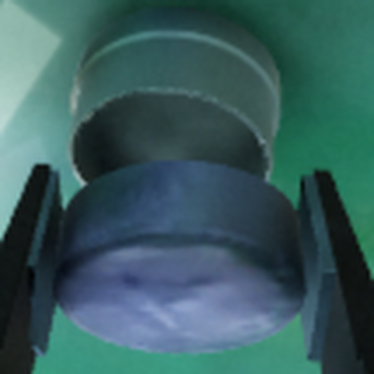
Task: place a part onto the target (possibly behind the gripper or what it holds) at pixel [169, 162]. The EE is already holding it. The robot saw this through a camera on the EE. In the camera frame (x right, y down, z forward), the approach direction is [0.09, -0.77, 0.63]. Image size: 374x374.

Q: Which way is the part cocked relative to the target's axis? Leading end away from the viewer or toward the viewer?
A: Toward
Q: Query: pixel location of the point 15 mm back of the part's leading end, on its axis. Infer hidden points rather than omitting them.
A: [179, 284]
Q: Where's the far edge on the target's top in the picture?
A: [163, 223]
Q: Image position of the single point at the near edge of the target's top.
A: [176, 85]
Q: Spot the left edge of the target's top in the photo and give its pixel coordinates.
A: [66, 151]
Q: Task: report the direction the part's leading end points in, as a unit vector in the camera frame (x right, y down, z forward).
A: [0.03, -0.81, 0.58]
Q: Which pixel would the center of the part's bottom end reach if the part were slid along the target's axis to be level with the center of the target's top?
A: [187, 161]
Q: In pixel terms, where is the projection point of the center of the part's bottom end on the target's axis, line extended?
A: [161, 234]
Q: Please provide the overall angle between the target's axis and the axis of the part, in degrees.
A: 5
